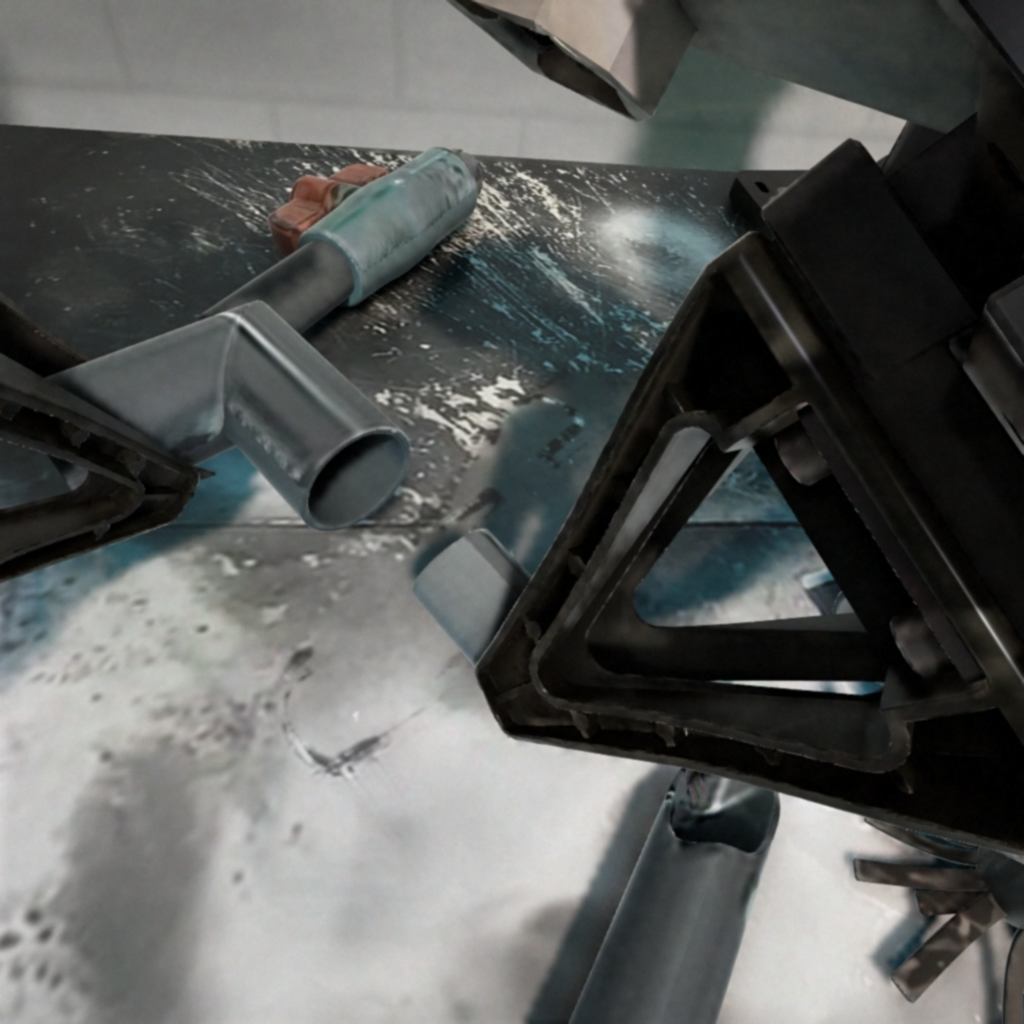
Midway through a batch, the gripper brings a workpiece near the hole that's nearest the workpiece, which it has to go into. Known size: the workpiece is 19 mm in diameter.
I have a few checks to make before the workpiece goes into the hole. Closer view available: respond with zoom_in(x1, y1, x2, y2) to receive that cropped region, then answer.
zoom_in(300, 410, 610, 720)
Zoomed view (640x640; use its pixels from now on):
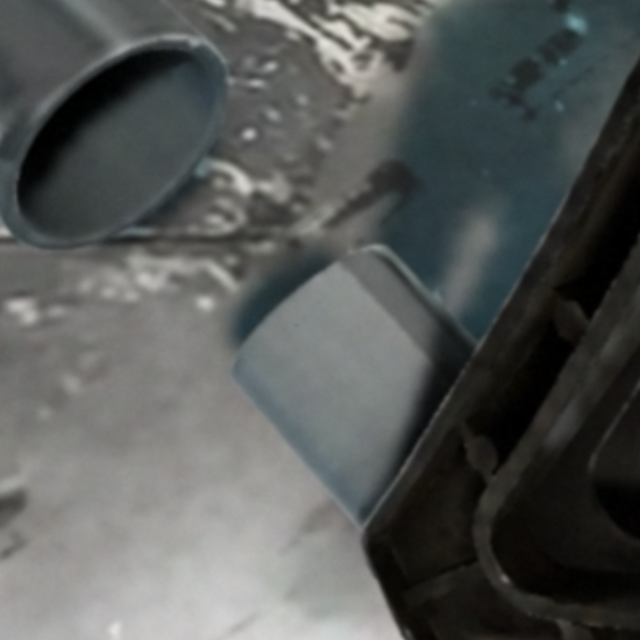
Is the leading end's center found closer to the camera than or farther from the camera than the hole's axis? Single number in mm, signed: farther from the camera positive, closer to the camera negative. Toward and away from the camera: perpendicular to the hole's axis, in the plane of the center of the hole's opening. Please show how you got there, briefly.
Leading end at [308, 310], hole at [122, 147]
Gap along the axis ≈ 27.4 mm
Pushed straight in, it lands at [133, 132]
Its miss has a component of 3.4 px closer to the camera
Scale that way ≈ 5.52 px/mm
Offset = 3.4 / 5.52 = 0.6 mm
Final answer: -0.6
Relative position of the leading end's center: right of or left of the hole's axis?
right
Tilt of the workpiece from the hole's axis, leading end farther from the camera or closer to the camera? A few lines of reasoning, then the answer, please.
If it were straight, the workpiece would be seen about 67° from end-on
It's seen about 73° from end-on
Its rear end leans 73 - 67 = 6° farther from the camera, so its leading end points closer to the camera
Final answer: closer
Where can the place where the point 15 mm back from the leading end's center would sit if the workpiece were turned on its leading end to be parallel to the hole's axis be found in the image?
[416, 420]
